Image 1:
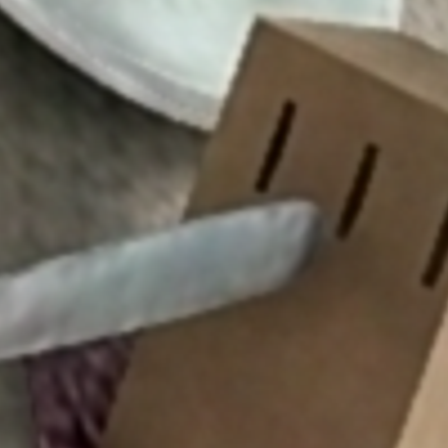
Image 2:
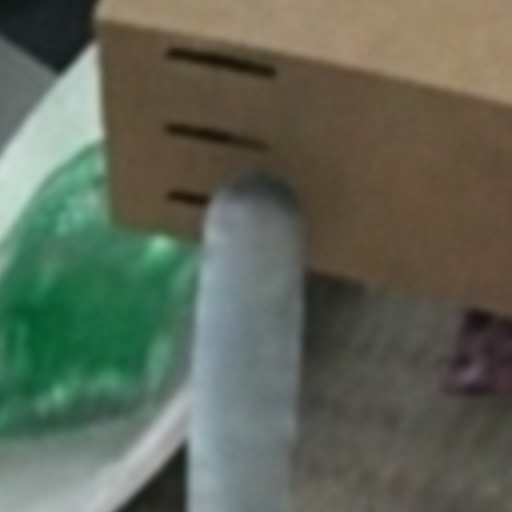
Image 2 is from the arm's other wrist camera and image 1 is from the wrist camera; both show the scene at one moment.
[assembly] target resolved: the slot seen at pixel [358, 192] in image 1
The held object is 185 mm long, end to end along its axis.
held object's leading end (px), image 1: [323, 235]
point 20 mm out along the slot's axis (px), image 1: [278, 193]
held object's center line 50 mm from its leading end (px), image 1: [54, 304]
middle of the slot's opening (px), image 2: [216, 136]
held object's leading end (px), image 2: [257, 172]
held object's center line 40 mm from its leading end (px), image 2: [241, 453]
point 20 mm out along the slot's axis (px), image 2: [178, 256]
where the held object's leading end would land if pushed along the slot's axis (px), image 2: [264, 148]
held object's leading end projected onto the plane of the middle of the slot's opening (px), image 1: [339, 234]
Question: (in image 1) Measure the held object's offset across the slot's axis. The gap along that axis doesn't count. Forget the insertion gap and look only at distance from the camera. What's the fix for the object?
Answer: Move it toward the camera.
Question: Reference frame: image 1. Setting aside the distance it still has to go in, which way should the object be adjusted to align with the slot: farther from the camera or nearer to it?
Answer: Nearer
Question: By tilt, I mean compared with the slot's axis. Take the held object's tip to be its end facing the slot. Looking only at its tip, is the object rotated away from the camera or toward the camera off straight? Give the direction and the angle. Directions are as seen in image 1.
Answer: Toward the camera, 8°
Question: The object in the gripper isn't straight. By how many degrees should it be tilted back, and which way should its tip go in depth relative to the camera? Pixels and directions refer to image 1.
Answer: 8°, tip away from the camera
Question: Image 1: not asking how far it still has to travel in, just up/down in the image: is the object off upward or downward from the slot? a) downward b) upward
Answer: a
